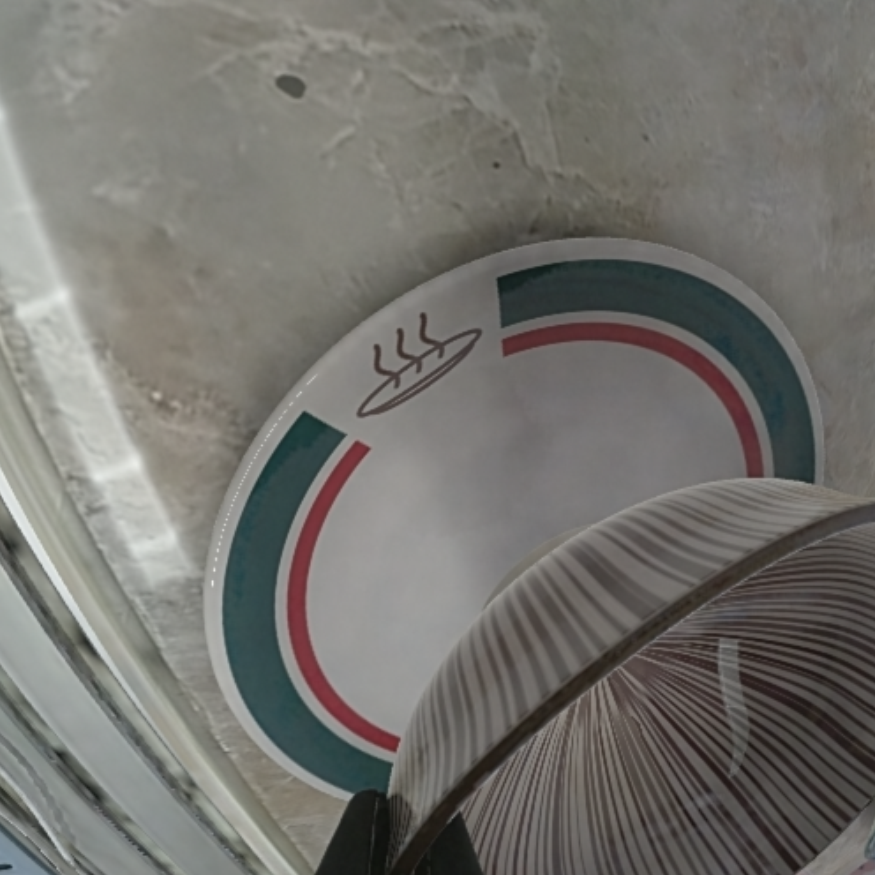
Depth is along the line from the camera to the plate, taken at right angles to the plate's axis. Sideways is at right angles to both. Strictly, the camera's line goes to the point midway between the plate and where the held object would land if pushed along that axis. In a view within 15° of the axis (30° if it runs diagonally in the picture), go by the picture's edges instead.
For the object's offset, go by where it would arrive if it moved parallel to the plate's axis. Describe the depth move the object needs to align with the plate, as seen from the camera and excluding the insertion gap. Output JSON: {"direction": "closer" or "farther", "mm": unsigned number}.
{"direction": "farther", "mm": 17}
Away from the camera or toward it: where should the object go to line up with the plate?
Away from it
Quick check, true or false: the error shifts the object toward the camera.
True
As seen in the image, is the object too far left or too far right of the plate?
Too far left
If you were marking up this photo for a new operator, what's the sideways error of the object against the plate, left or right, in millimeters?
Left, 1 mm
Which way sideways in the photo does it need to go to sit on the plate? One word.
right
